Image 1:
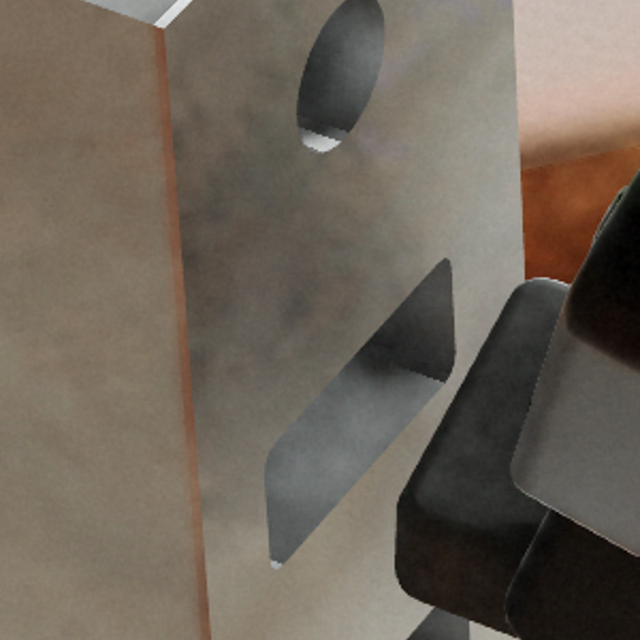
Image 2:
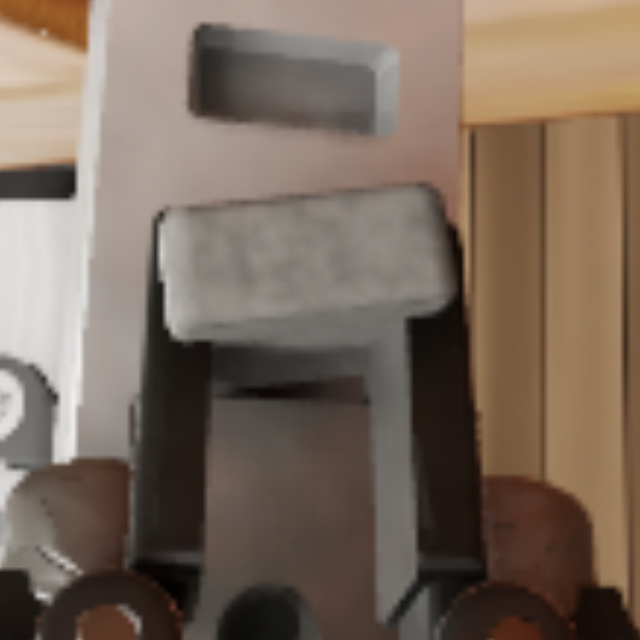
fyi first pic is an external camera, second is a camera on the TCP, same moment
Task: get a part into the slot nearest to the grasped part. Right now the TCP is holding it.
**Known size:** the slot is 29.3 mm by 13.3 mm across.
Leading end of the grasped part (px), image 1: (453, 427)
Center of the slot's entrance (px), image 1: (361, 412)
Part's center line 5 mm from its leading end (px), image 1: (509, 448)
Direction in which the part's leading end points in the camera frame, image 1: [-0.88, -0.33, 0.33]
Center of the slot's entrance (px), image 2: (282, 347)
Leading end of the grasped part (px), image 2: (274, 338)
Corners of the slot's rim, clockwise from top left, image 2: (174, 288), (391, 304), (388, 405), (167, 393)
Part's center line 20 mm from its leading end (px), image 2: (290, 302)
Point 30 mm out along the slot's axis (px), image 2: (343, 335)
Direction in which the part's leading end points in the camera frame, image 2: [-0.09, 0.34, 0.94]
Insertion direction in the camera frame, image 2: [-0.22, 0.19, 0.96]
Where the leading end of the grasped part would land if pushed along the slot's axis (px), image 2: (262, 341)
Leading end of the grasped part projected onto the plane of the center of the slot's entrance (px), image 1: (378, 399)
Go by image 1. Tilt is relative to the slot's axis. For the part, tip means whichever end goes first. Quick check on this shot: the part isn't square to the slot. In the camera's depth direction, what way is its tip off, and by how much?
Toward the camera, 11°
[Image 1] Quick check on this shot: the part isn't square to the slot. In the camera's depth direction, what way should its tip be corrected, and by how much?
Away from the camera, 11°
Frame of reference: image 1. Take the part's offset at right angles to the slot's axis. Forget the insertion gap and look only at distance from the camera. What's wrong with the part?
Too far from the camera.
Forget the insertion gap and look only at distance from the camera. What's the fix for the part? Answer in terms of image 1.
Move it toward the camera.
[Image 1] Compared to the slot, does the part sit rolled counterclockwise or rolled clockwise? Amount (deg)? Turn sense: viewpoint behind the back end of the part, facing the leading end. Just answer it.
9° counterclockwise
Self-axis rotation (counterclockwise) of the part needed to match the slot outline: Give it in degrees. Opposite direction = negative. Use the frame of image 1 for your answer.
-9
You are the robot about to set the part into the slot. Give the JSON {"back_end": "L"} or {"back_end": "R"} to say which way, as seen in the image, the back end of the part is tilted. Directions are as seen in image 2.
{"back_end": "L"}
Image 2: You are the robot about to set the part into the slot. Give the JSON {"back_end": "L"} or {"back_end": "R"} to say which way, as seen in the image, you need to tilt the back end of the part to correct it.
{"back_end": "R"}
